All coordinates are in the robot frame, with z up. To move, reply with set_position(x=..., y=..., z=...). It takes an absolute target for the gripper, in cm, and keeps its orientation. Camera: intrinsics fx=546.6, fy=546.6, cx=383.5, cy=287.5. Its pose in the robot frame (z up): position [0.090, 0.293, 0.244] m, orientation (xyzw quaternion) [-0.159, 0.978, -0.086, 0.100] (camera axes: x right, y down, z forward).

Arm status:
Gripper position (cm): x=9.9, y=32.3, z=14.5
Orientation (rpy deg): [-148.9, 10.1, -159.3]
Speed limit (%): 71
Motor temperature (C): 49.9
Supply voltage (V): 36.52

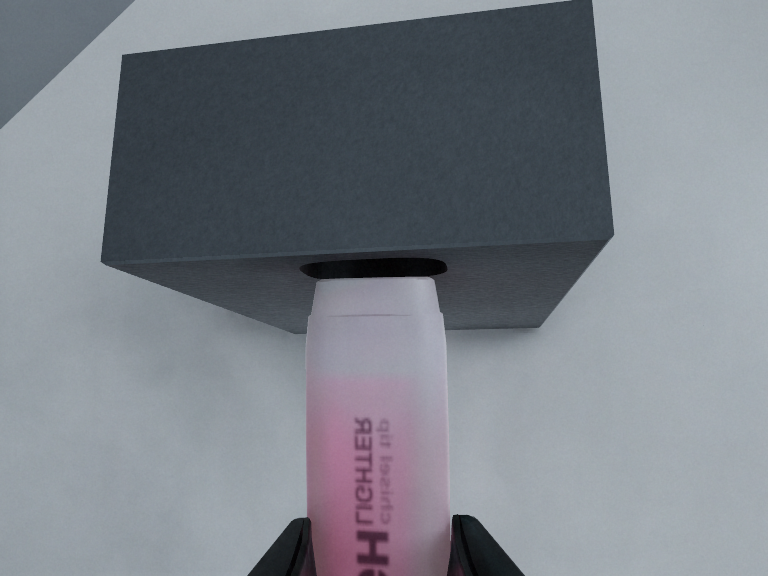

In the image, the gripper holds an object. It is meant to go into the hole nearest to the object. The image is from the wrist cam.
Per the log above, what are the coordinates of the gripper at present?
x=9.9, y=32.3, z=14.5
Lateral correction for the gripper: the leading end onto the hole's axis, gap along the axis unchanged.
set_position(x=10.0, y=32.3, z=14.1)
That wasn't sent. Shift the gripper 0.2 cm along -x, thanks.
set_position(x=9.7, y=32.3, z=14.5)
